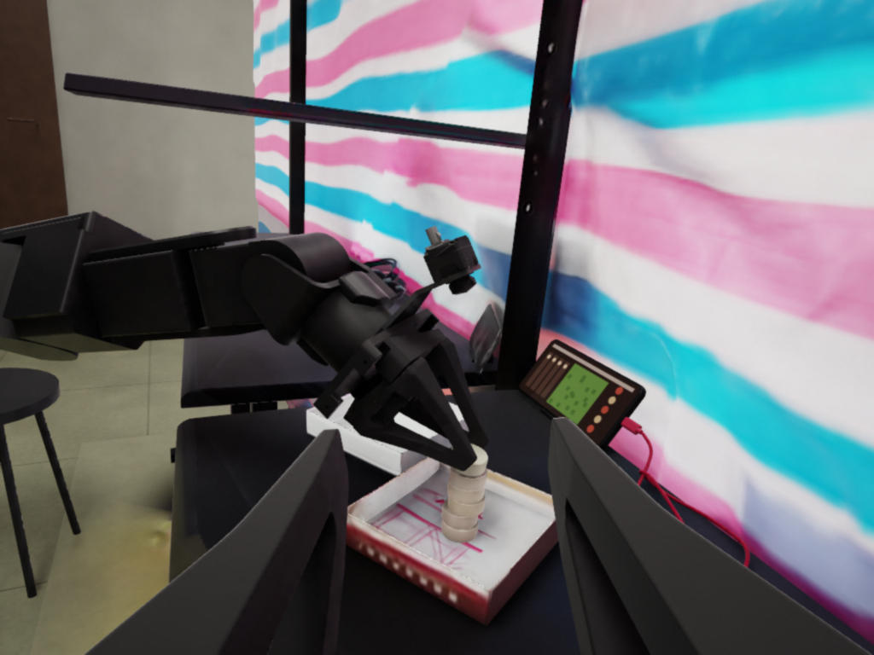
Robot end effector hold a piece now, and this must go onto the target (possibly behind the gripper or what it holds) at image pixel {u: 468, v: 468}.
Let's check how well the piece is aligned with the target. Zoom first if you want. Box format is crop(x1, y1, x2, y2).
crop(410, 420, 510, 520)
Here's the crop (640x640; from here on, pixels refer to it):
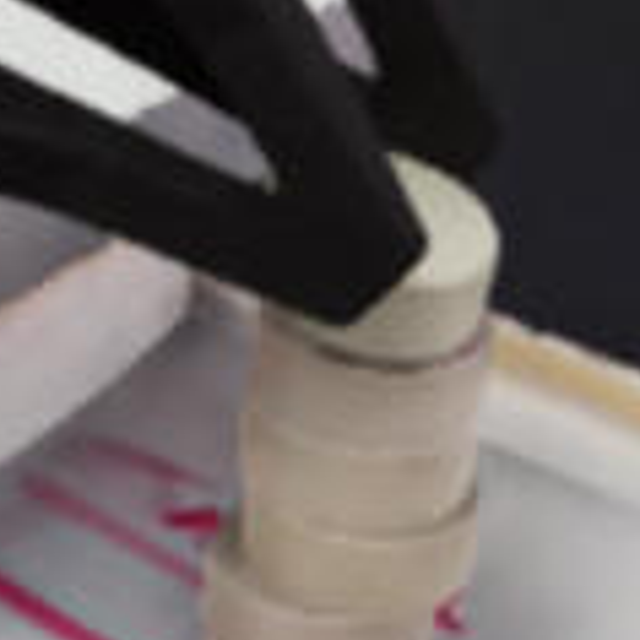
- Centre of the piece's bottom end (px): (359, 290)
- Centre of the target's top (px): (376, 309)
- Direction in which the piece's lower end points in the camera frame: [-0.23, 0.91, 0.33]
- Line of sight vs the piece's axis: 58°
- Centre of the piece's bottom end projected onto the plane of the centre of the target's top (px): (355, 338)
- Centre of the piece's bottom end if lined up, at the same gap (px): (381, 261)
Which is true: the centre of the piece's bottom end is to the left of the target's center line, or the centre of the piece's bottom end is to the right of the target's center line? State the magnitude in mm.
Left, 2.0 mm
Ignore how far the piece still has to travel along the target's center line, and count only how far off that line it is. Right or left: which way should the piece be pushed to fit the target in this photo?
It should be pushed to the right.
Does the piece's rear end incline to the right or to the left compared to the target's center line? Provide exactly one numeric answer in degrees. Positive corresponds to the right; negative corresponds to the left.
+9
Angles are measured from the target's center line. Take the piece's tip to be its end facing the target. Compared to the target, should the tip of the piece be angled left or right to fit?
Right.
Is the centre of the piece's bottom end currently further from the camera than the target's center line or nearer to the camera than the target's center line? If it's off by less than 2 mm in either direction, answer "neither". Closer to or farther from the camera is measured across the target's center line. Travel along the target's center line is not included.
Nearer
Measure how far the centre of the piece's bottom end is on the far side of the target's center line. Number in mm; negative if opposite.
-6.9
